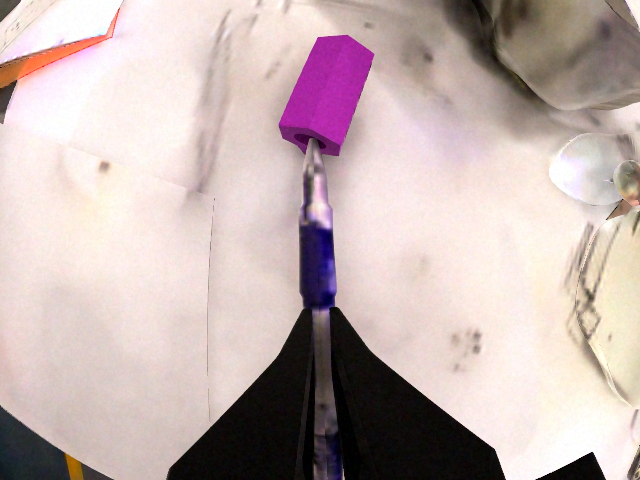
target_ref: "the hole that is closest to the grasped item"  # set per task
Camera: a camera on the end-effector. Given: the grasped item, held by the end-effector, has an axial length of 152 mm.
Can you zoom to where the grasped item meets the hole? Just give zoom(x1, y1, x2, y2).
zoom(200, 90, 370, 260)
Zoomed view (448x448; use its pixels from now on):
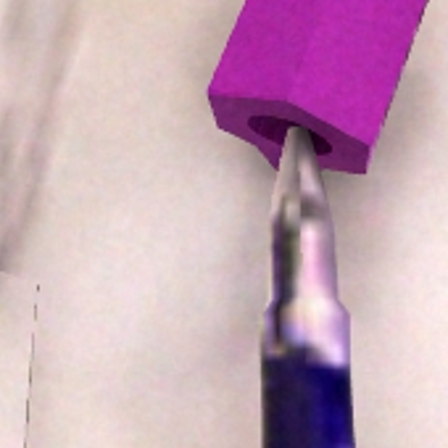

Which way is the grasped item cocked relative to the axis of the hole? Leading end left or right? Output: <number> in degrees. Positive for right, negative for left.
-21

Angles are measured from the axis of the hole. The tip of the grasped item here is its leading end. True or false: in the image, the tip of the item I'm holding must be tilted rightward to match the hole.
True

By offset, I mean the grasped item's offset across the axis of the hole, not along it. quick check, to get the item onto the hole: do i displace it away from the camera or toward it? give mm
away from the camera, 7 mm

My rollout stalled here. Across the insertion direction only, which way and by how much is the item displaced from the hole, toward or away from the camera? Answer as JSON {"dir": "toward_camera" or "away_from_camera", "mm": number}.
{"dir": "toward_camera", "mm": 7}
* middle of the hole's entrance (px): [289, 135]
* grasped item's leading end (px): [297, 129]
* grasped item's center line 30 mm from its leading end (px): [306, 344]
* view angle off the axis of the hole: 72 degrees
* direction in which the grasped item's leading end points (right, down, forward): [-0.04, -1.00, 0.03]

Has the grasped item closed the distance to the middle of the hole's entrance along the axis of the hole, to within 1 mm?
yes
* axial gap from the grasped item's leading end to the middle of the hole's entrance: 1 mm
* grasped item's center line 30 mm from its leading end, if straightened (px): [222, 332]
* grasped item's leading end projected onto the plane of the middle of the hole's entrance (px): [299, 124]
